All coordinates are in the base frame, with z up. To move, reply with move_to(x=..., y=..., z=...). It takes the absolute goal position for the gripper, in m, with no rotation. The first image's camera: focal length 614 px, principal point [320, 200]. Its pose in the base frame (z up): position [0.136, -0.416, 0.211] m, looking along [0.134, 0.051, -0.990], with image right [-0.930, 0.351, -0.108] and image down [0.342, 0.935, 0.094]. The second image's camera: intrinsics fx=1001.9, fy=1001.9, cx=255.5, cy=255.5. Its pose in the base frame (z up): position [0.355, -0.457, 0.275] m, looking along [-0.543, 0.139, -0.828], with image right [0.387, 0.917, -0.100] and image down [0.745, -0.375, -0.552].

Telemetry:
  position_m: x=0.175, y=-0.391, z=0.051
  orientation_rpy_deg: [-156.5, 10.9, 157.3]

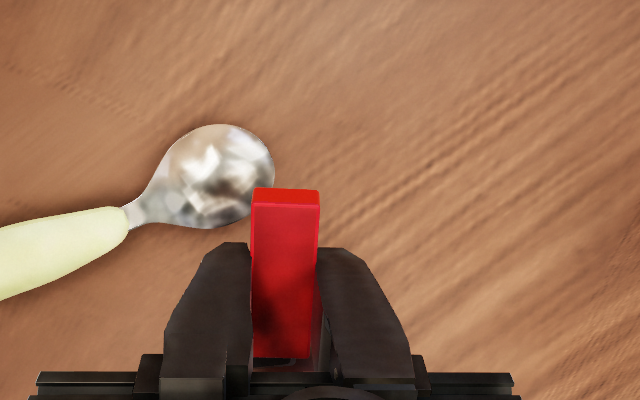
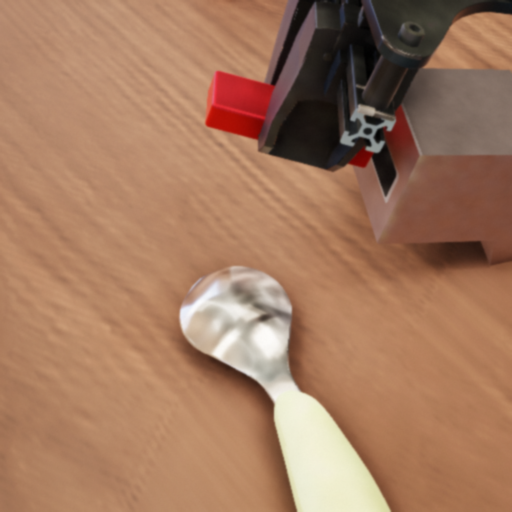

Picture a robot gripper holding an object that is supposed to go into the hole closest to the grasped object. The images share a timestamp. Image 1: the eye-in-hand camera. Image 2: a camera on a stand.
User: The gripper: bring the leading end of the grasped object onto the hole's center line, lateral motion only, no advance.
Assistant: move_to(x=0.181, y=-0.393, z=0.049)
